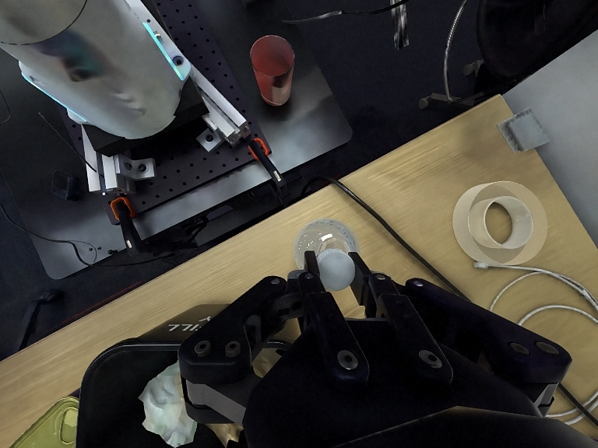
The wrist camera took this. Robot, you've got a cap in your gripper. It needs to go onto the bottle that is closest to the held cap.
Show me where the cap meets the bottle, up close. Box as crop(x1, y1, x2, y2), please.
crop(260, 230, 360, 330)
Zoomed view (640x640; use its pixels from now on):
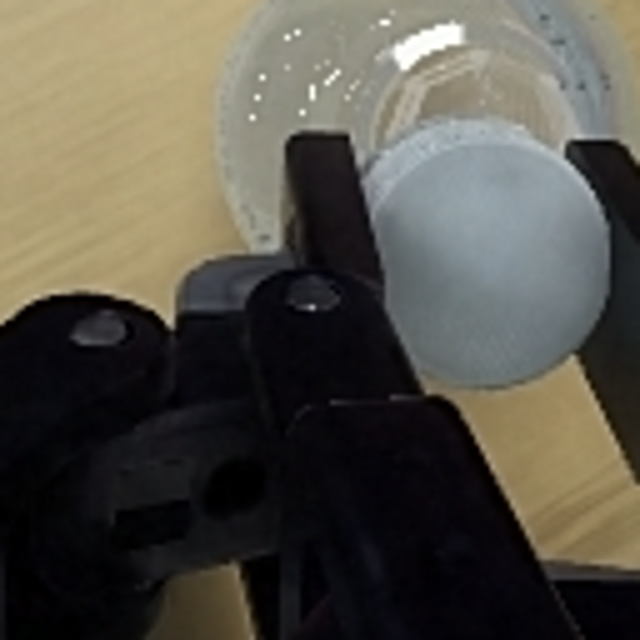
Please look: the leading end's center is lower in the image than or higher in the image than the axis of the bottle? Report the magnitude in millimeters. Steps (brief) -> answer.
Leading end at [463, 240], bottle at [489, 148]
Gap along the axis ≈ 8.3 mm
Pushed straight on, it lands at [451, 231]
Its miss has a component of 83.3 px toward the bottom of the picture
Scale that way ≈ 8.51 px/mm
Offset = 83.3 / 8.51 = 9.8 mm
Answer: 9.8 mm lower
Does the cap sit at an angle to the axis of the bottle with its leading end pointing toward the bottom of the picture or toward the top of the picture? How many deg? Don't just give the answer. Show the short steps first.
Leading end at [463, 240]
10 mm back along its center line: [481, 258]
If it were straight, that would be at [481, 251]
The difference has a component of 6.9 px toward the bottom of the picture
At about 9.61 px/mm, that's 6.9 / 9.61 = 0.7 mm
Its tail end leans asin(0.7 / 10) = 4° that way, so its leading end points toward the top of the picture
Answer: 4 degrees up
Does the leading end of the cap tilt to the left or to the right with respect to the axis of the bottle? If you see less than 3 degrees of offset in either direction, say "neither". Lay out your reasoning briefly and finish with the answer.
Leading end at [463, 240]
10 mm back along its center line: [481, 258]
If it were straight, that would be at [481, 251]
The difference has a component of 0.7 px to the right
At about 9.44 px/mm, that's 0.7 / 9.44 = 0.1 mm
Its tail end leans asin(0.1 / 10) = 1° that way, so its leading end points to the left
Answer: neither
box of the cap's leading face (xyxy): [336, 112, 590, 367]
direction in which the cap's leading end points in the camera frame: [-0.04, 0.00, 1.00]
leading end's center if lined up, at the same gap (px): [504, 152]
